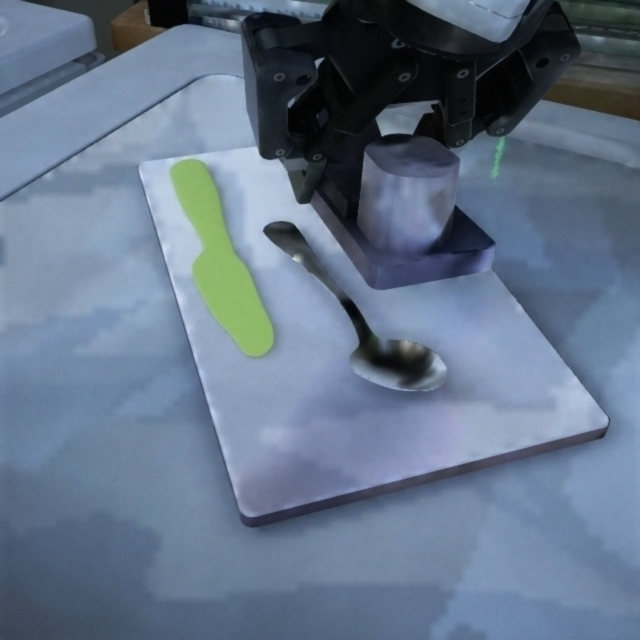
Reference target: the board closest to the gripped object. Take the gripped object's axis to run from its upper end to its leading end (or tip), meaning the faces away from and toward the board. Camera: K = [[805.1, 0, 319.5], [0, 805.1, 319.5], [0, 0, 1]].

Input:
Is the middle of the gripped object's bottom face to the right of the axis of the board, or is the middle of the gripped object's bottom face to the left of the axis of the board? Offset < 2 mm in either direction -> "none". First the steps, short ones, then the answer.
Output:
Leading end at [371, 205], board at [330, 266]
Gap along the axis ≈ 32.6 mm
Pushed straight on, it lands at [367, 260]
Its miss has a component of 36.8 px right
Scale that way ≈ 1.97 px/mm
Offset = 36.8 / 1.97 = 18.7 mm
Final answer: right
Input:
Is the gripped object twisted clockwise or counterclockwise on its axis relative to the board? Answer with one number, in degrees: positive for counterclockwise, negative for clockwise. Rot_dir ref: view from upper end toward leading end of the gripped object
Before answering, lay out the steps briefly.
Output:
Across its leading end, its midline runs from [314, 211] to [426, 199]
Matched to the board, that would run from [313, 210] to [426, 200]
So it's rolled about 2° counterclockwise
Final answer: 2
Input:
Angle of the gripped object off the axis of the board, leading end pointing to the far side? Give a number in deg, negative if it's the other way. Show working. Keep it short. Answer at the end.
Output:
Leading end at [371, 205]
30 mm back along its center line: [378, 147]
If it were straight, that would be at [375, 149]
The difference has a component of 2.6 px to the far side
At about 1.01 px/mm, that's 2.6 / 1.01 = 2.6 mm
Its upper end leans asin(2.6 / 30) = 5° that way, so its leading end points to the near side
Final answer: -5
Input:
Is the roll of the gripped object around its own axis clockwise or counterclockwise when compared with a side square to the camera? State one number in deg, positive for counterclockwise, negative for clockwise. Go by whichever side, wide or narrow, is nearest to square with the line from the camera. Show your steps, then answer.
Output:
Across its leading end, its midline runs from [314, 211] to [426, 199]
Square to the camera, that would run from [311, 199] to [432, 212]
So it's rolled about 26° counterclockwise
Final answer: 26
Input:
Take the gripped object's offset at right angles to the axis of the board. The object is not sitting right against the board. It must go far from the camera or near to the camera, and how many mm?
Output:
Near to the camera, by 6.1 mm.
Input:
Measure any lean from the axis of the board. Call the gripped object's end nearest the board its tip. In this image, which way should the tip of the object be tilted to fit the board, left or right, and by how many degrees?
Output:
Right, 3 degrees
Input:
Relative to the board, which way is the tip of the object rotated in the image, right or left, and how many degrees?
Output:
Left, 3 degrees
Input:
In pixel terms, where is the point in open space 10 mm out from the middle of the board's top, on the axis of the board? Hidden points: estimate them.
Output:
[331, 249]
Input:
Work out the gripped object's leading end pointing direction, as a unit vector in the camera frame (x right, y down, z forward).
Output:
[-0.06, 0.82, 0.57]
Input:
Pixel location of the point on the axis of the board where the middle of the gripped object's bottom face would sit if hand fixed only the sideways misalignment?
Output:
[332, 210]
